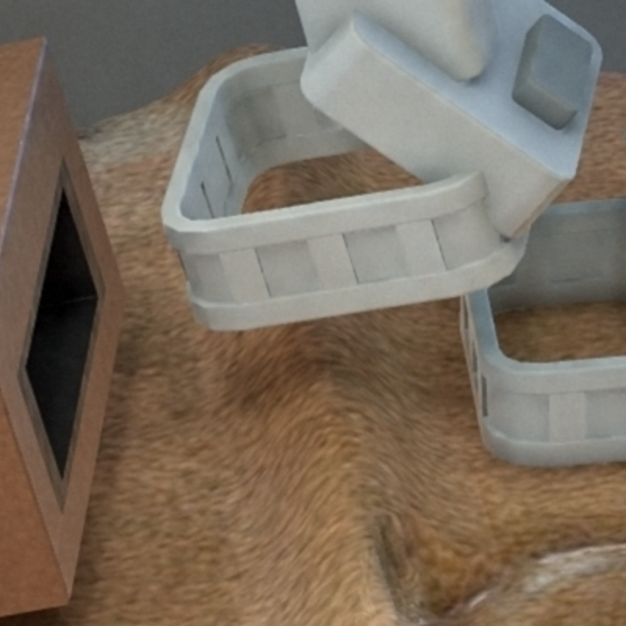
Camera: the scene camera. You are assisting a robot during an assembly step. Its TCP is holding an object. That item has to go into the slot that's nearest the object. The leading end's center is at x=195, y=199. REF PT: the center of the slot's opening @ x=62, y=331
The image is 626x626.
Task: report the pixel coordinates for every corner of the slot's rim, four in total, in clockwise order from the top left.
x=63, y=185, x=98, y=296, x=62, y=482, x=25, y=368
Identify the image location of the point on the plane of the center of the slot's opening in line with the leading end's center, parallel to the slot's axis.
x=81, y=221
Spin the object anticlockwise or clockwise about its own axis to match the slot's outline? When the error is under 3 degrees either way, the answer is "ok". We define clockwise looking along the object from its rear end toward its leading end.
ok
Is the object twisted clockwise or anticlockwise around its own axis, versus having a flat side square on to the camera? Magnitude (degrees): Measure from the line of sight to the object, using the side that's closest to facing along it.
29.1 degrees anticlockwise
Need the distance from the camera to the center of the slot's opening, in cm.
140.0 cm
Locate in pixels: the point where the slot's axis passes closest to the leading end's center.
x=180, y=309
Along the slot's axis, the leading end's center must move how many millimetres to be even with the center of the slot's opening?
26.6 mm
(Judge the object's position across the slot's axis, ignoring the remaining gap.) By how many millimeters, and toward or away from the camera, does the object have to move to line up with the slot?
39.0 mm toward the camera.
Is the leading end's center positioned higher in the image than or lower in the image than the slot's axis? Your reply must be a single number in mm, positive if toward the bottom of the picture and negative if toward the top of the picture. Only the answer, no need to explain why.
-23.0
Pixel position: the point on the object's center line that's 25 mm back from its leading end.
x=302, y=181
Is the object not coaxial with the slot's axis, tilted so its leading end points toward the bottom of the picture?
No
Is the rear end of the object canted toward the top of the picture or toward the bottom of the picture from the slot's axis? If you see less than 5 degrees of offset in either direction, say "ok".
ok
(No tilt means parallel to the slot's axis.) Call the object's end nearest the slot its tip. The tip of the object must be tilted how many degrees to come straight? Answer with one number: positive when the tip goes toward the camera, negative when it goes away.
+5.0°
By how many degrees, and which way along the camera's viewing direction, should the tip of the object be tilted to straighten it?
5.0° toward the camera
